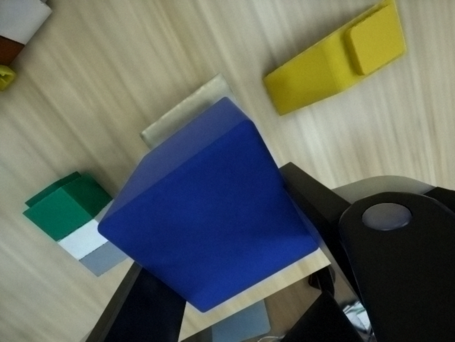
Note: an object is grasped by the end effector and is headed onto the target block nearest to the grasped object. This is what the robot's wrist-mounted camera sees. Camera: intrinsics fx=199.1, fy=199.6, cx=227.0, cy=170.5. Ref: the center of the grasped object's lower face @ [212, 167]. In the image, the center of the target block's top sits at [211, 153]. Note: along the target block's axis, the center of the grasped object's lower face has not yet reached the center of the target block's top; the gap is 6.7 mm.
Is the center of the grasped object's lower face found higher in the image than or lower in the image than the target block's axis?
Lower

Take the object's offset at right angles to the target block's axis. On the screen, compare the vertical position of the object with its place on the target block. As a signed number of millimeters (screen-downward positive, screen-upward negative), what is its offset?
+6.5 mm

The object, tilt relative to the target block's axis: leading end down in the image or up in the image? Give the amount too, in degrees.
Up, 8.0 deg

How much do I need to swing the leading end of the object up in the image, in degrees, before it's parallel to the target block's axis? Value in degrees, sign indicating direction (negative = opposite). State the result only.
-8.0
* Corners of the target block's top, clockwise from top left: [133, 129], [221, 70], [279, 173], [204, 220]
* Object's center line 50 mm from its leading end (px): [221, 234]
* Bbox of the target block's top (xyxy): [133, 70, 279, 220]
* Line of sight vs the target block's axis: 12.4 deg
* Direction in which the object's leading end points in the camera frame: [-0.13, -0.43, 0.90]
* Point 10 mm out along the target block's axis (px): [212, 157]
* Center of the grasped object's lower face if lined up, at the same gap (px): [212, 155]
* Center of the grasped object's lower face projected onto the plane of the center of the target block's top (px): [211, 164]
